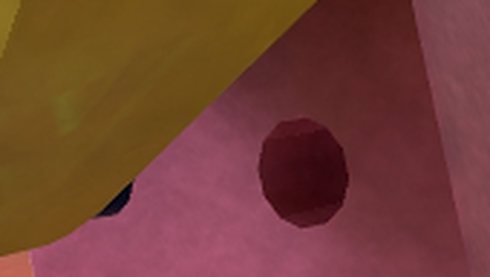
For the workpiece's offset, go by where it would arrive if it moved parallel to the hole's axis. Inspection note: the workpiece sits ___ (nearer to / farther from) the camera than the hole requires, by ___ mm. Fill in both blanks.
Farther from, 1.1 mm
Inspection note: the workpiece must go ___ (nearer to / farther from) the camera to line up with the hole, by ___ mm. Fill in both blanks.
Nearer to, 1.1 mm
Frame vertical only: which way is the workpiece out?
Toward the top
